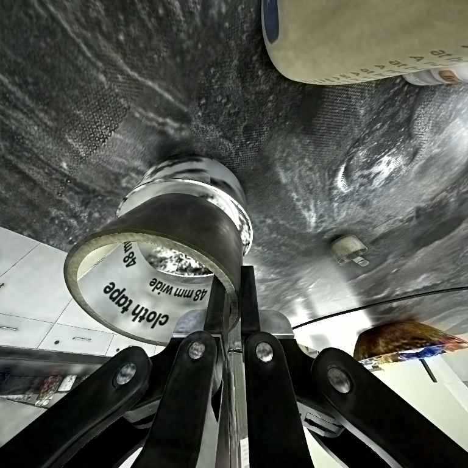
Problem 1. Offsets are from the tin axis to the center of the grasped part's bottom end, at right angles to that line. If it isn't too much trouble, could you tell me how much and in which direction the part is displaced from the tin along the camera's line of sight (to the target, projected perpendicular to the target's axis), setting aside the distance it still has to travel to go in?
11.6 mm toward the camera
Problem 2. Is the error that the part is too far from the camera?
No
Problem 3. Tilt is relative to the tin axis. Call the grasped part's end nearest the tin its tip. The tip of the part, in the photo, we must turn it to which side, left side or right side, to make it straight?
left
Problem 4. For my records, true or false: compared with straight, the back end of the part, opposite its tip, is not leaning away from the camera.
True
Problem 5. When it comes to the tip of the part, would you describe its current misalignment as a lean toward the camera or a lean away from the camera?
Away
